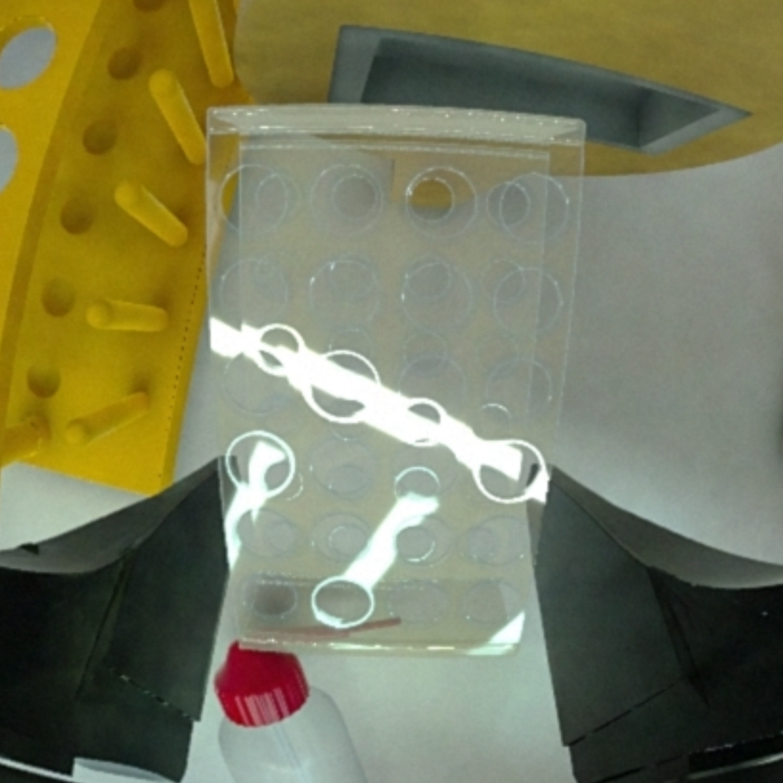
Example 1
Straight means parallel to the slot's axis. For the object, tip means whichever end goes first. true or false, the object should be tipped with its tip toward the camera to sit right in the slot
false
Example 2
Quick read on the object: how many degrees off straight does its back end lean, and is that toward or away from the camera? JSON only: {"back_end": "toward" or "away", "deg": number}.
{"back_end": "away", "deg": 14}
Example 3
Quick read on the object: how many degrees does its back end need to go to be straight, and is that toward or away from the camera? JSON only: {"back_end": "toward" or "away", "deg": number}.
{"back_end": "toward", "deg": 14}
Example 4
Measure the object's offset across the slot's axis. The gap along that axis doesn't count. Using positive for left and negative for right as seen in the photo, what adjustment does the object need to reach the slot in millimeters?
-30.5 mm
